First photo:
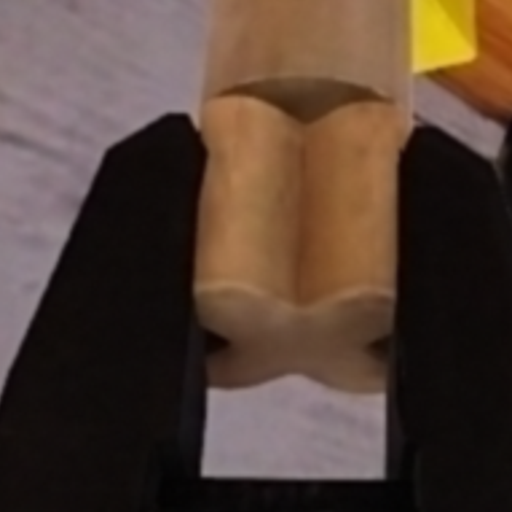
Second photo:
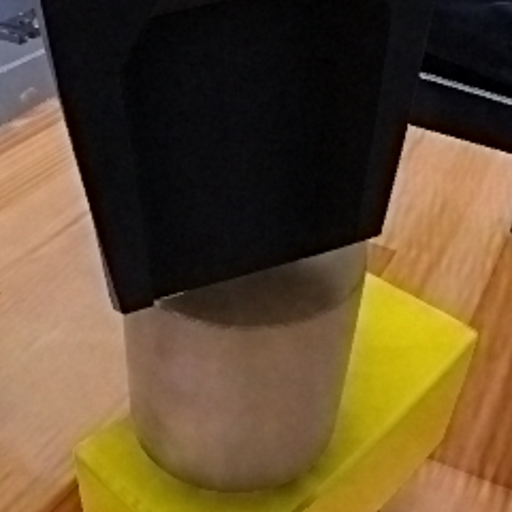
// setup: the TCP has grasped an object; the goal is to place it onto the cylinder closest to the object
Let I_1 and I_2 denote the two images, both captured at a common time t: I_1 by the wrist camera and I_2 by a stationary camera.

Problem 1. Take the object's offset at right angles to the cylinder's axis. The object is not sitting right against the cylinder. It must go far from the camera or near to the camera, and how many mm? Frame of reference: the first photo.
Far from the camera, by 3.1 mm.

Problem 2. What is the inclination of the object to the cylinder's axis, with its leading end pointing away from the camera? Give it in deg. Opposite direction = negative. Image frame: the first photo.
8
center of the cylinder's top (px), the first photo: [305, 129]
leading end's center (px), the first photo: [303, 159]
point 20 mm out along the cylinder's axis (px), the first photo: [297, 275]
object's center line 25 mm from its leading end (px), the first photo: [295, 346]
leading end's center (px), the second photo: [218, 202]
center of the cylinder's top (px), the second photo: [243, 241]
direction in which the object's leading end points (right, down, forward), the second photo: [0.15, 0.86, 0.48]
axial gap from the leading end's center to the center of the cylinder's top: 5.9 mm
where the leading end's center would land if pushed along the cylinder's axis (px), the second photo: [217, 246]
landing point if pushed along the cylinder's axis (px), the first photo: [305, 118]

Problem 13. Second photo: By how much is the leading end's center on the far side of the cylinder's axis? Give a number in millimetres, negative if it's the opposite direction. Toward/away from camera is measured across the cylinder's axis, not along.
-1.1
